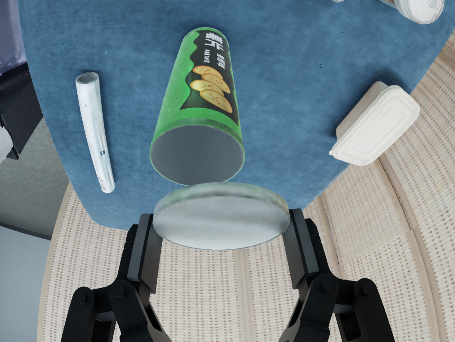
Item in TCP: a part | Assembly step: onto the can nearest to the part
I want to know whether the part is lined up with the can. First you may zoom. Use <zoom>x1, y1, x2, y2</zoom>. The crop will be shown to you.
<zoom>70, 50, 290, 270</zoom>
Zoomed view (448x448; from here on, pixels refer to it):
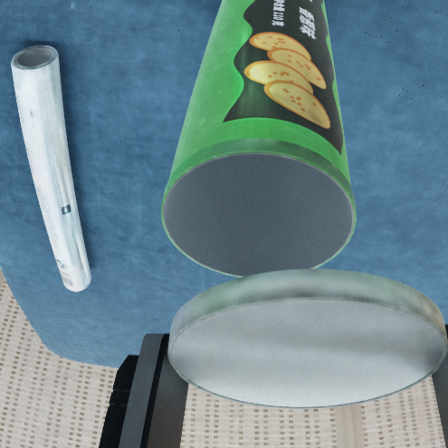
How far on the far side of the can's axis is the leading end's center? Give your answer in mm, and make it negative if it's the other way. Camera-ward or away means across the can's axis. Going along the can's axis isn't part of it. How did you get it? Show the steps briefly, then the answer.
Leading end at (307, 344), can at (258, 225)
Gap along the axis ≈ 50.7 mm
Pushed straight on, it lands at (302, 198)
Its miss has a component of 27.5 px nearer to the camera
Scale that way ≈ 2.0 px/mm
Offset = 27.5 / 2.0 = 13.8 mm
Answer: -13.8
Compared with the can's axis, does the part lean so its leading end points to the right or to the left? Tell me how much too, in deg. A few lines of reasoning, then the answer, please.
Leading end at (307, 344)
10 mm back along its center line: (309, 381)
If it were straight, that would be at (309, 381)
The difference has a component of 0.5 px to the left
At about 4.06 px/mm, that's 0.5 / 4.06 = 0.1 mm
Its rear end leans asin(0.1 / 10) = 1° that way, so its leading end points to the right
Answer: Right, 1°
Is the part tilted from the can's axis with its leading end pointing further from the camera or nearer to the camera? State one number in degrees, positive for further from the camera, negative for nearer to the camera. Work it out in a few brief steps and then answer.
If it were straight, the part would be seen about 65° from end-on
It's seen about 65° from end-on
Its rear end leans 65 - 65 = 0°
Answer: 0
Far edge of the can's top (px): (261, 279)
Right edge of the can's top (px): (356, 226)
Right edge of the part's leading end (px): (437, 342)
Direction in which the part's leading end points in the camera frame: [-0.04, -0.80, 0.60]
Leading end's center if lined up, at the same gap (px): (253, 365)
